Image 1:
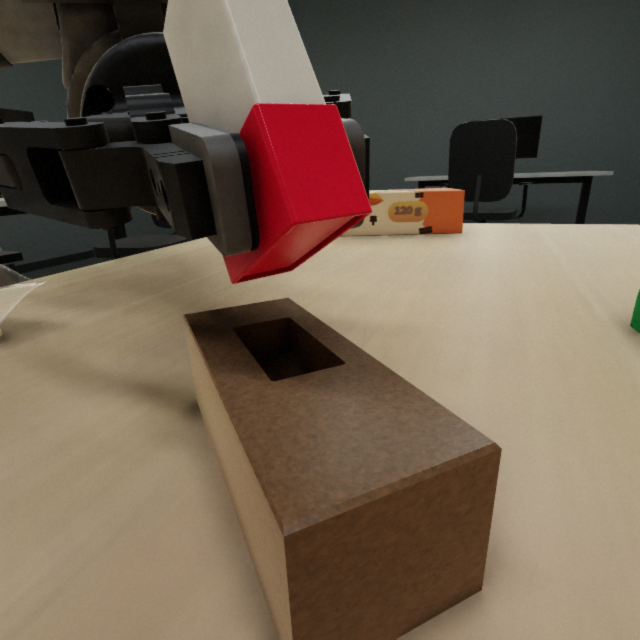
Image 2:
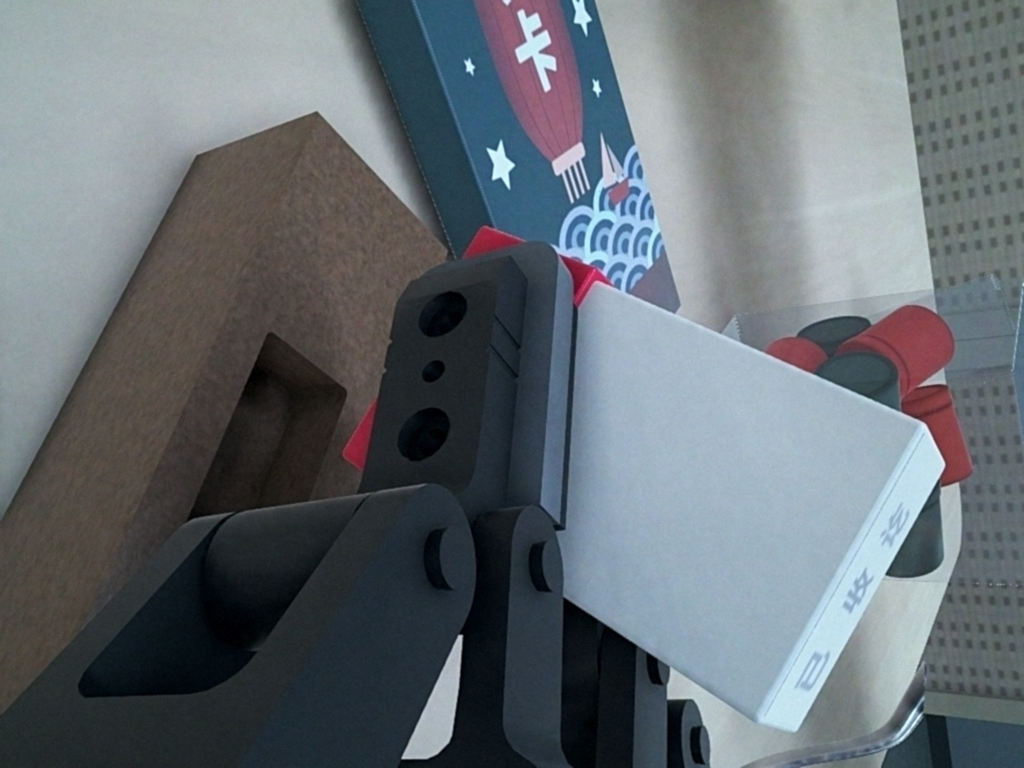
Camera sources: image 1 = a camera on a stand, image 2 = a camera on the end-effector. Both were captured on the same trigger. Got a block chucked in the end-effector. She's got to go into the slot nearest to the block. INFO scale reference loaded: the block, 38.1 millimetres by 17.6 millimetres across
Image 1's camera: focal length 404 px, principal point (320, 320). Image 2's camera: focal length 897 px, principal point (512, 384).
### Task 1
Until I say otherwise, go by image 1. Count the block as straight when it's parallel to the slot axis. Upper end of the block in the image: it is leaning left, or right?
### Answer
left
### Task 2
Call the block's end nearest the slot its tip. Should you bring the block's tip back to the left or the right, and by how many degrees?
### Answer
The left, 14°
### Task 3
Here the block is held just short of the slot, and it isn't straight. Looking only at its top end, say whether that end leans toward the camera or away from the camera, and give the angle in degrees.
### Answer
Away from the camera, 23°
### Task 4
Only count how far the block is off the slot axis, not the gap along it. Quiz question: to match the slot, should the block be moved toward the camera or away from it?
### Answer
Away from it
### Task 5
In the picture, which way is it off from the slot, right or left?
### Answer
right
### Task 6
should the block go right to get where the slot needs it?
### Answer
no
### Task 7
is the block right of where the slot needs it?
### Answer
yes
